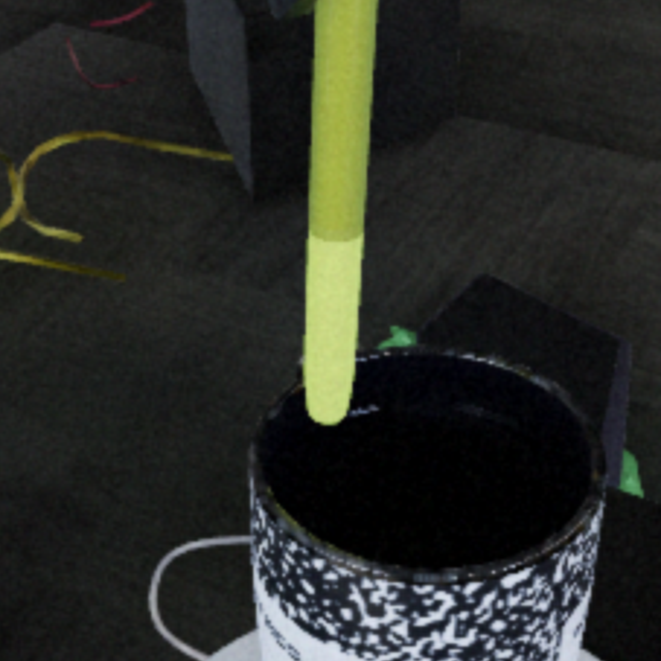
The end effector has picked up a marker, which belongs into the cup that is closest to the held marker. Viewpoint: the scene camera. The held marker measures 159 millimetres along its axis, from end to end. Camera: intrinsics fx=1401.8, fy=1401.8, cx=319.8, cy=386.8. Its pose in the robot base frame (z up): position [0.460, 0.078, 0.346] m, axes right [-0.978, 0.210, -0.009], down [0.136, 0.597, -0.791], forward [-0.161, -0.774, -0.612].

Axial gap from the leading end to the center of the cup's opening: 3 mm
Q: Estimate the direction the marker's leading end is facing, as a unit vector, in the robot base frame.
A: [0.06, 0.06, -1.00]
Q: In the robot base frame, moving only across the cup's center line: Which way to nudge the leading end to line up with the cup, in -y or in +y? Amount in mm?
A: +y, 14 mm
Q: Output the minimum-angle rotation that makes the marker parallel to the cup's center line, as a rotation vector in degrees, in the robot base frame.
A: [-4, 3, 0]
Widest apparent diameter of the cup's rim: 332 px
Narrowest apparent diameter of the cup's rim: 215 px
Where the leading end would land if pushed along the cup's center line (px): (327, 425)
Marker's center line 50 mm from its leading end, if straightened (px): (325, 242)
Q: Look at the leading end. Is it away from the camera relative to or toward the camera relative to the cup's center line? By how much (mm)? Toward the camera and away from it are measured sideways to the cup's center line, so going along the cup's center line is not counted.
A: Away, 8 mm
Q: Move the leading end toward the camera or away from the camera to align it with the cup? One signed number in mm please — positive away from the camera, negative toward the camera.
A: -8
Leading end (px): (327, 415)
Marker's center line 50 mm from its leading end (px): (335, 234)
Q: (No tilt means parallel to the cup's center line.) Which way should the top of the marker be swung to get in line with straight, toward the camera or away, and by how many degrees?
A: Toward the camera, 4°
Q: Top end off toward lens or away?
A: away
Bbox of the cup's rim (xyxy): [262, 350, 593, 565]
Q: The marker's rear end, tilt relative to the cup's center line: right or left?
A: Right
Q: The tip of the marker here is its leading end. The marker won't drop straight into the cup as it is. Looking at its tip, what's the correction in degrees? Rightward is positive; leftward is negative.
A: +2°
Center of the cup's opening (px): (426, 448)
